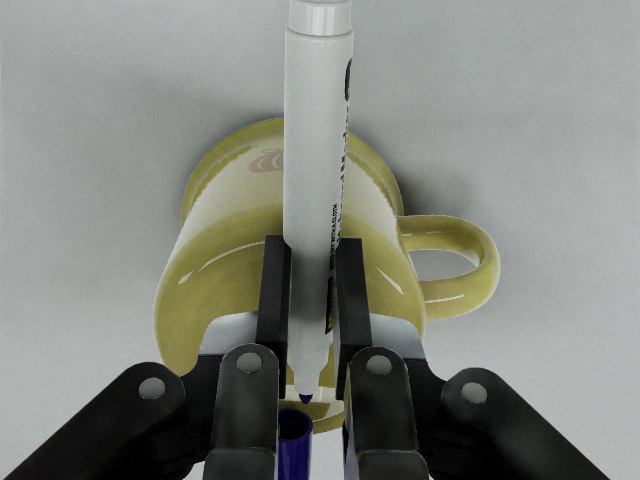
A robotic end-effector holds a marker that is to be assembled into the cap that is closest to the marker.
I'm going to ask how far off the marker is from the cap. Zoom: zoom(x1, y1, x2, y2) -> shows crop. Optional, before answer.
zoom(200, 290, 390, 480)
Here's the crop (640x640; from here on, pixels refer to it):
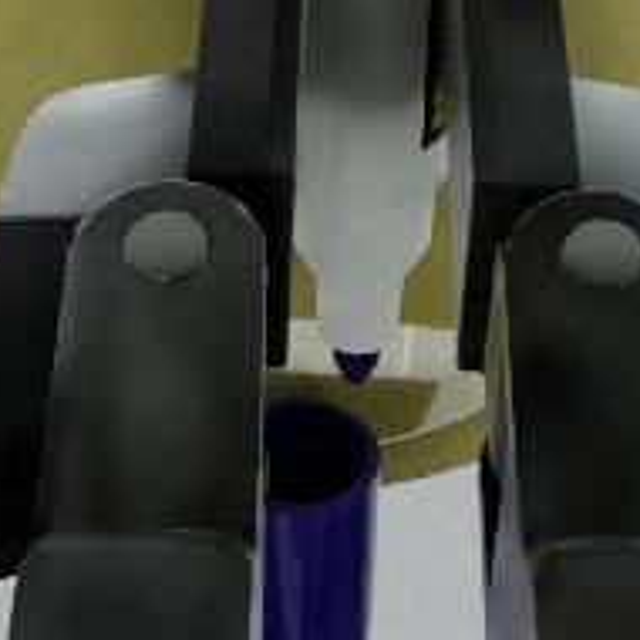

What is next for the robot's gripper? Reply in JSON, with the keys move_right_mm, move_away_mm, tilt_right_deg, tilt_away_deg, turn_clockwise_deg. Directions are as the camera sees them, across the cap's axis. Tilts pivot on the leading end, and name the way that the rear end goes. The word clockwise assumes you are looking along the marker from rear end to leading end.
{"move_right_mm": -5.2, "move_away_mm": 2.7, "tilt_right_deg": 0, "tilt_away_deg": 7, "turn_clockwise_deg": 0}

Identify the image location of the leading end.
(355, 380)

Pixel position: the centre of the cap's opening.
(299, 453)

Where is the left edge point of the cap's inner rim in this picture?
(231, 453)

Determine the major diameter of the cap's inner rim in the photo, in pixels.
136 px

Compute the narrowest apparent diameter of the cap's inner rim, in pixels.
97 px

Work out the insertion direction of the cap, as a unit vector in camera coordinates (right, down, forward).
[-0.03, 0.89, 0.45]

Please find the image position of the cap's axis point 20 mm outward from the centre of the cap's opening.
(300, 290)

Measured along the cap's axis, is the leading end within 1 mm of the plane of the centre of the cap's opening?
no

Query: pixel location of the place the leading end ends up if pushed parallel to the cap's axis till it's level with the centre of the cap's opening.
(353, 474)

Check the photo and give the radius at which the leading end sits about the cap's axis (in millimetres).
5.9 mm
